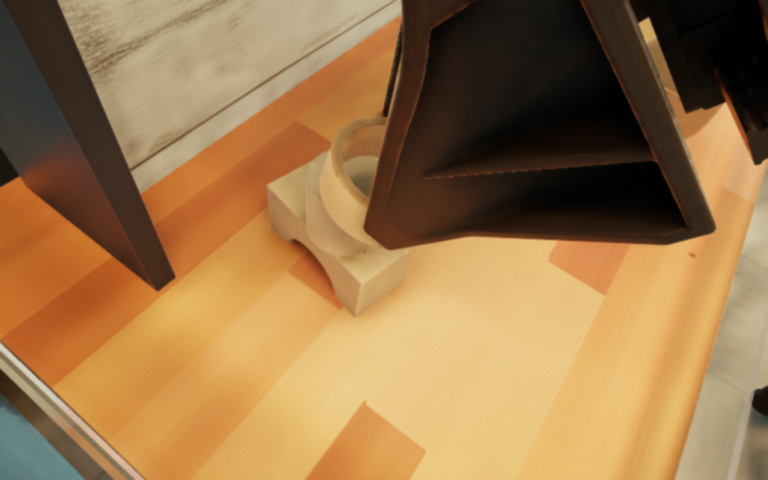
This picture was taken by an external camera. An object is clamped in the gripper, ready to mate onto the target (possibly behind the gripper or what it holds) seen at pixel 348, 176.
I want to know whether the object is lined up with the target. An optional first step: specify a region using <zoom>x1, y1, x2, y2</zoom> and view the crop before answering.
<zoom>230, 80, 510, 360</zoom>
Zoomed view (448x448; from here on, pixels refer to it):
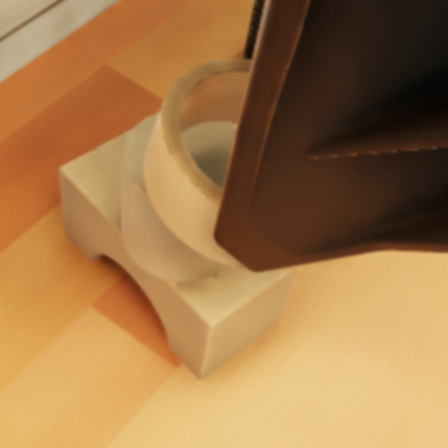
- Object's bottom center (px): [241, 185]
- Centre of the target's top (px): [189, 155]
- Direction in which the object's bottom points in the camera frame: [-0.32, 0.52, 0.79]
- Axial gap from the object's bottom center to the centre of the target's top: 7.0 mm
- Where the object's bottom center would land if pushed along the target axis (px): [237, 207]

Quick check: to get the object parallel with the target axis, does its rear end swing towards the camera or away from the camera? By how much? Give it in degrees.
Away, 1°

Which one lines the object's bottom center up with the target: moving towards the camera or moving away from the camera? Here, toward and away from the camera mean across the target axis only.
Away

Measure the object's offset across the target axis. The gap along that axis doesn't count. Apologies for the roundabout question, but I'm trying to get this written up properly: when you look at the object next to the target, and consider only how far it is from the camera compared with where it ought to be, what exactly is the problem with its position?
It's too close to the camera

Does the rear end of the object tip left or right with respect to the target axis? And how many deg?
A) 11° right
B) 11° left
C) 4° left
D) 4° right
A

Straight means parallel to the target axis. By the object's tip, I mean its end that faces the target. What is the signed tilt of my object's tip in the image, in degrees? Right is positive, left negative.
-11°
